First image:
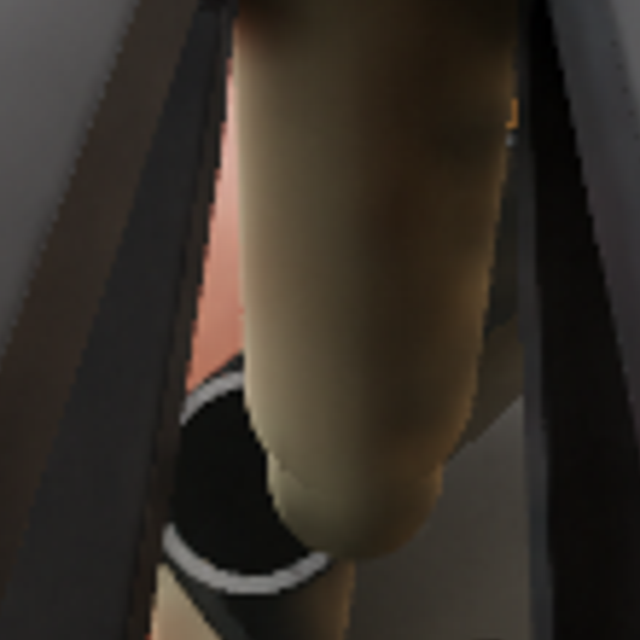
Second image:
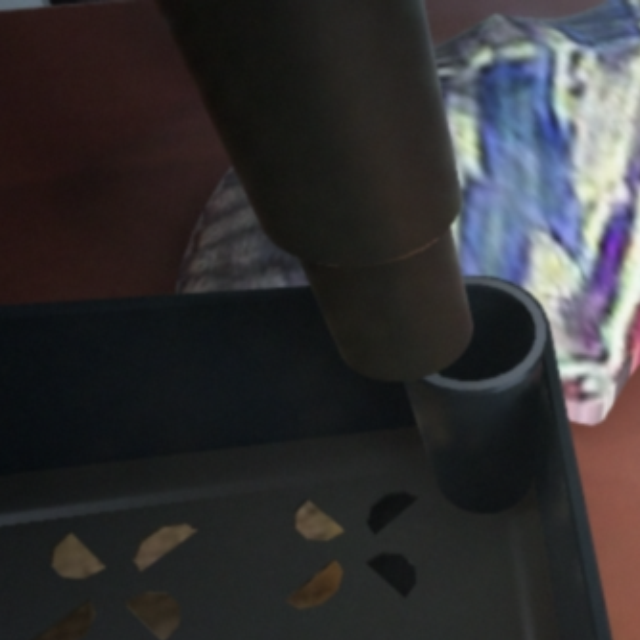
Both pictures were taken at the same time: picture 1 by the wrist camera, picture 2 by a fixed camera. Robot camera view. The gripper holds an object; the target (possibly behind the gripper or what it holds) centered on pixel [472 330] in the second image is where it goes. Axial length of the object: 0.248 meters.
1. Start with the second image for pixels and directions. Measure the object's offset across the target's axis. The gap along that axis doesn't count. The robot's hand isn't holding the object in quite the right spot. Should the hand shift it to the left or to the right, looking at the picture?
It should shift it to the right.
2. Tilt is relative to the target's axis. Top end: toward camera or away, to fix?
toward
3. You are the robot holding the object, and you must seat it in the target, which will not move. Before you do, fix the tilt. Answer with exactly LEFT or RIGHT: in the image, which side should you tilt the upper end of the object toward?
RIGHT
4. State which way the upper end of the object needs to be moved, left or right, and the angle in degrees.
Right, 4 degrees
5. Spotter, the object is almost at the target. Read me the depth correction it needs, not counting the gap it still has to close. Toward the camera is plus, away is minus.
-4.3 mm
